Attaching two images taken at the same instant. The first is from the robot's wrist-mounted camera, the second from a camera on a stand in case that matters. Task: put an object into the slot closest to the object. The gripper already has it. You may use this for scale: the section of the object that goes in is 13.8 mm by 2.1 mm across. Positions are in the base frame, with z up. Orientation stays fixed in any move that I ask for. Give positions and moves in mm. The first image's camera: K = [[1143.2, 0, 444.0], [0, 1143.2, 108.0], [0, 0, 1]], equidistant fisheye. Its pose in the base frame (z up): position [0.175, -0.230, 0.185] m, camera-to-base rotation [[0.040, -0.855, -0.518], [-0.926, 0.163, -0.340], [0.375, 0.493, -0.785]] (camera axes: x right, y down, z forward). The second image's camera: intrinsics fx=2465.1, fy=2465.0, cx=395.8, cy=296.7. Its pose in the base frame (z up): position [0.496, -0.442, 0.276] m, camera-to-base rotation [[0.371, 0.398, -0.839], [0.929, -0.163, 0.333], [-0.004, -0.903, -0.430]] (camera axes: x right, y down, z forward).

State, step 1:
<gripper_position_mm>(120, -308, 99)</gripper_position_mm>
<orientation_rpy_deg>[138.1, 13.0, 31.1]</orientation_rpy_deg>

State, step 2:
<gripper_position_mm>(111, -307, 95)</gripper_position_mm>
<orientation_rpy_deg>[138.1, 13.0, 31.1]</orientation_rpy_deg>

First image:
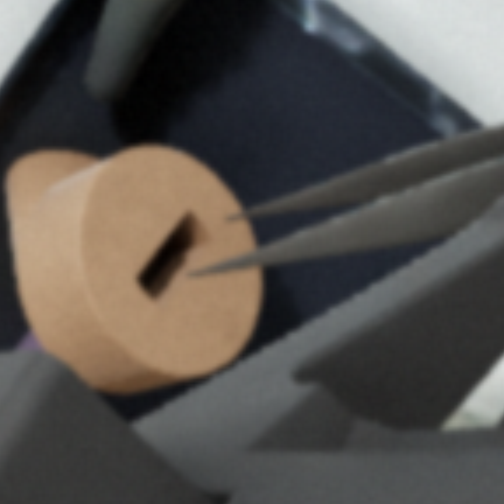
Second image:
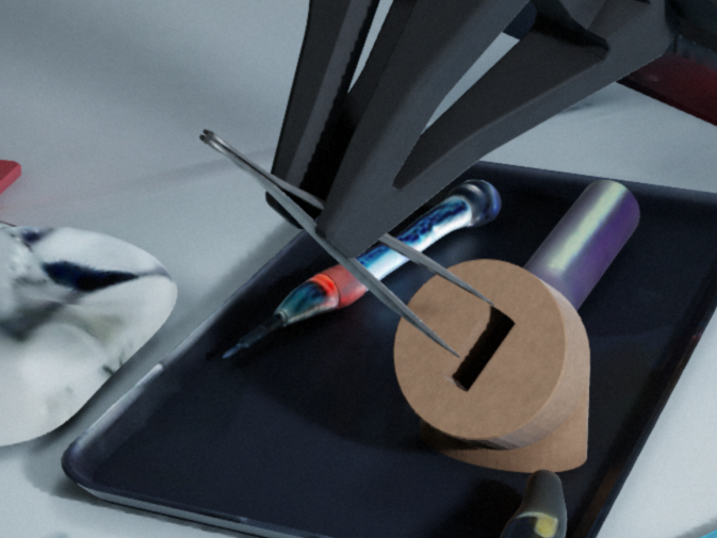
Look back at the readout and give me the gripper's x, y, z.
(111, -307, 95)

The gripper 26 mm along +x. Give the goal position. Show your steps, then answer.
Now at (111, -307, 95)
Move by (26, 0, 0)
x: 111 + 26 = 137
y: -307 + 0 = -307
z: 95 + 0 = 95
=> (137, -307, 95)

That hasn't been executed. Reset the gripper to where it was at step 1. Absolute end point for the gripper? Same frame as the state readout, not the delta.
(120, -308, 99)

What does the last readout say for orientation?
[138.1, 13.0, 31.1]
